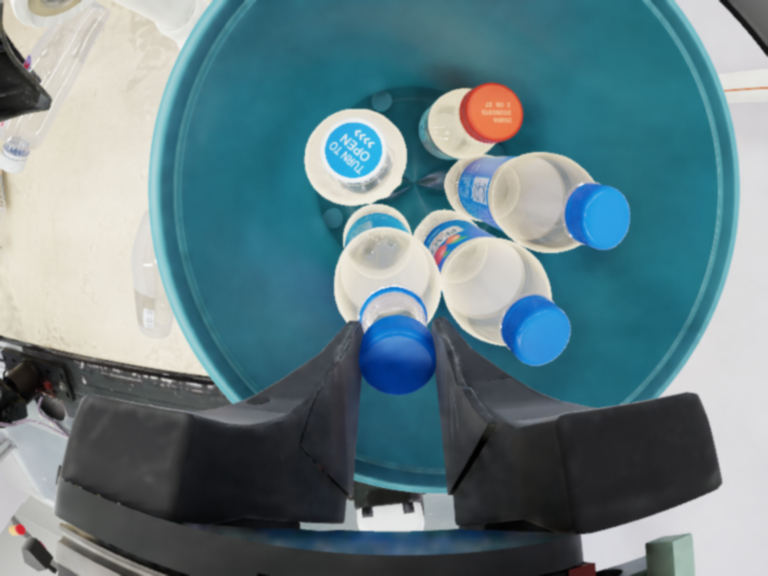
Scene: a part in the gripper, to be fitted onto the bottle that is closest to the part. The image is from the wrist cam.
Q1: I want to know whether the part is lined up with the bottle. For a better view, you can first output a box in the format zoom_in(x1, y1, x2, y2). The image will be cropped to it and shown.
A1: zoom_in(330, 290, 460, 420)
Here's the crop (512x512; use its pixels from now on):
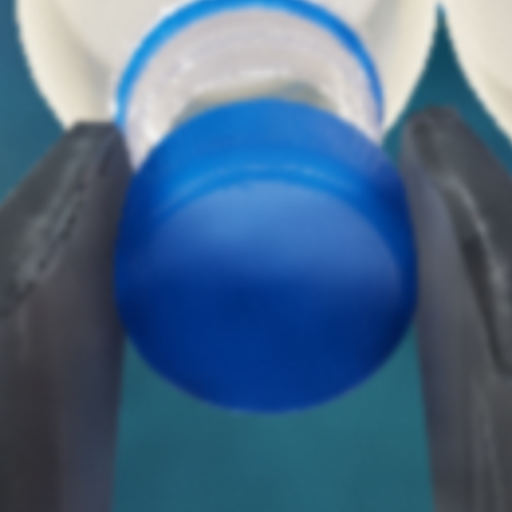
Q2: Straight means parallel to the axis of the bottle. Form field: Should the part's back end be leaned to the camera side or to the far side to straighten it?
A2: The back end should be leaned 3° to the far side.
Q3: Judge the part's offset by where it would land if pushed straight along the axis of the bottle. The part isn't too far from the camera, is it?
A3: Yes, it is.
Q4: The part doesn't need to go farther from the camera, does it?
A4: No, it doesn't.
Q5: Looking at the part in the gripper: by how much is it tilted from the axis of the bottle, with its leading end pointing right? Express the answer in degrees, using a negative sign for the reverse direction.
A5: 5
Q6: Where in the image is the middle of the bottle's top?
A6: (260, 171)
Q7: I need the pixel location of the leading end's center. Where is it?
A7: (266, 234)
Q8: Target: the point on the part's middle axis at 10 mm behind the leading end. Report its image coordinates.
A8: (266, 280)
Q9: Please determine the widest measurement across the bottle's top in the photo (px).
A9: 236
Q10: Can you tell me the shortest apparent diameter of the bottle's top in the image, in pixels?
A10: 210
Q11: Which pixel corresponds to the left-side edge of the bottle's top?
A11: (143, 193)
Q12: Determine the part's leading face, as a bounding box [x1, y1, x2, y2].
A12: [119, 98, 412, 358]
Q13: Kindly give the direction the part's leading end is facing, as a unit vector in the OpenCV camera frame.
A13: [0.03, -0.29, 0.96]
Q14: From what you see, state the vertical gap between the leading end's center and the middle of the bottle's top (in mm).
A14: 4.1
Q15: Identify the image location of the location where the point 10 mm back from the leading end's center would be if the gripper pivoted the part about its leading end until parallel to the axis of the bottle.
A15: (275, 283)
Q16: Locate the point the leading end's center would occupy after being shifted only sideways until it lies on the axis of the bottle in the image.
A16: (263, 189)
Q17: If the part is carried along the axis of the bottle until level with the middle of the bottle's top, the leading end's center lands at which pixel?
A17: (263, 216)
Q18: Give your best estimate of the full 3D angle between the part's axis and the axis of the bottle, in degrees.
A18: 5
